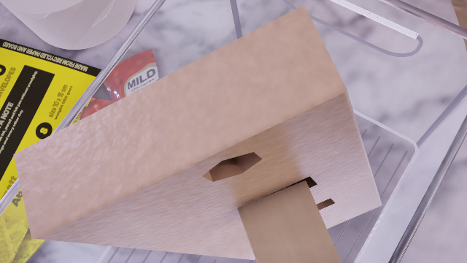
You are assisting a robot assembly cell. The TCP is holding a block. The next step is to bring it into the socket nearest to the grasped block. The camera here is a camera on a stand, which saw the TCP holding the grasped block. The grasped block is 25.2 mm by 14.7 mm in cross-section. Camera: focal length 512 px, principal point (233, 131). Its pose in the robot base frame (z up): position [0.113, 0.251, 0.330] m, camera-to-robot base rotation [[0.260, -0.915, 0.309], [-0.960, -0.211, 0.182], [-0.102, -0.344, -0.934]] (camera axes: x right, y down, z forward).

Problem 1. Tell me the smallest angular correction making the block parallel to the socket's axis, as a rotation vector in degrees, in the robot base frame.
[0, 0, 0]
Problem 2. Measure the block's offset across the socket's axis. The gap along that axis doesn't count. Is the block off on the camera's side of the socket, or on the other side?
the camera's side
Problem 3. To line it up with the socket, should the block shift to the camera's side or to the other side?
the other side
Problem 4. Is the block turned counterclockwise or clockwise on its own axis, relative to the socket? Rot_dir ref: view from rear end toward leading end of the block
clockwise
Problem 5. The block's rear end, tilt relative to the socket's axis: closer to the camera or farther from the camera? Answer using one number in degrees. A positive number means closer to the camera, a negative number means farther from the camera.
0
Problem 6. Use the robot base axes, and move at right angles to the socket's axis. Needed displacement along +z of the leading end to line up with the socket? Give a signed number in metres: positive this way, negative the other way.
-0.0043
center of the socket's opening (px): (278, 196)
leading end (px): (273, 198)
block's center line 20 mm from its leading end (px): (295, 252)
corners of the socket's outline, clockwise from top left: (236, 208), (309, 176), (317, 184), (250, 214)
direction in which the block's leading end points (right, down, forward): [-0.34, -0.87, 0.36]
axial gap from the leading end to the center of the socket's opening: 0.0009 m
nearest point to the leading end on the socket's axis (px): (279, 198)
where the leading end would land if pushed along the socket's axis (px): (272, 195)
